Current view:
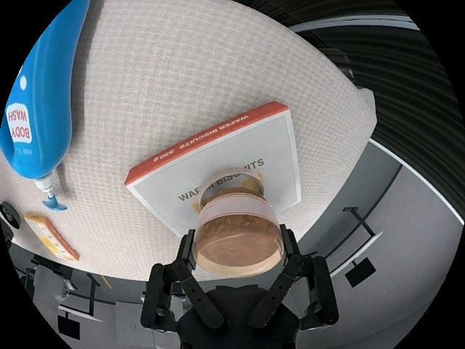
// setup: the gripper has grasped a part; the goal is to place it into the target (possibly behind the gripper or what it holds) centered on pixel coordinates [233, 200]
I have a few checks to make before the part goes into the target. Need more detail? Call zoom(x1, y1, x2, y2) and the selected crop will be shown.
zoom(160, 150, 290, 280)
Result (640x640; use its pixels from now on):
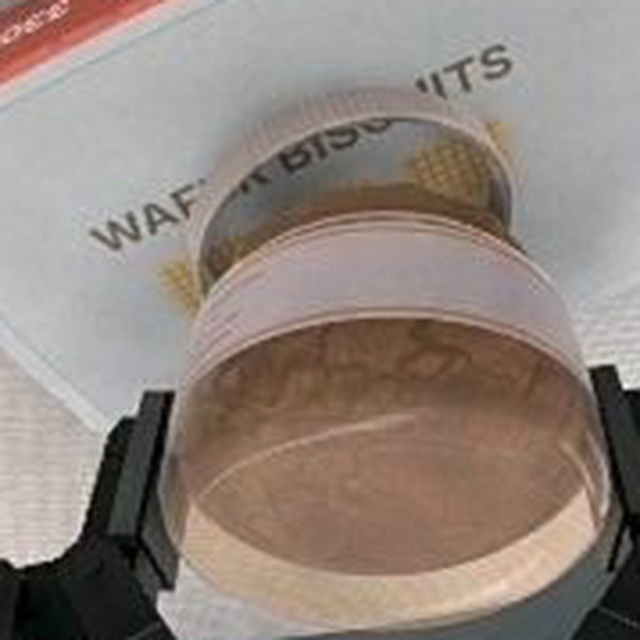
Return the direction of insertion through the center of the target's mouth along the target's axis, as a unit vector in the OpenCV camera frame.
[-0.27, -0.57, 0.78]
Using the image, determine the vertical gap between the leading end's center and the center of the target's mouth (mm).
19
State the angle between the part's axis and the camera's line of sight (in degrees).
43
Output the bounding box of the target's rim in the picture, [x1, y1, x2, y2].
[204, 122, 505, 351]
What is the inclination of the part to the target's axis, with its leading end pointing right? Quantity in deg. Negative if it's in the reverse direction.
13
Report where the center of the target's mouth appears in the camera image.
(361, 250)
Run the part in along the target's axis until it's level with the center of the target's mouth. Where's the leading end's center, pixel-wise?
(359, 262)
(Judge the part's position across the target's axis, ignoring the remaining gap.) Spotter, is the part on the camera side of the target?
No
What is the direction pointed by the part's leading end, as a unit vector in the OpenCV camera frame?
[0.01, -0.48, 0.88]
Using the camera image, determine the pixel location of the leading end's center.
(380, 316)
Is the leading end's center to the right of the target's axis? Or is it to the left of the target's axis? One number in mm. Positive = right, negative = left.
-2
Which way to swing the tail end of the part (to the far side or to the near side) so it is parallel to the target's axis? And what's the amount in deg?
11° to the far side
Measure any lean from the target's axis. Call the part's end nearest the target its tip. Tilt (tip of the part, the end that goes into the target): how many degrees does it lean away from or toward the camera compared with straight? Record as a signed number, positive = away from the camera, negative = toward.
11°
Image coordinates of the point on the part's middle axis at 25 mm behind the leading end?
(382, 396)
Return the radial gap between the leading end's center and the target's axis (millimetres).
4
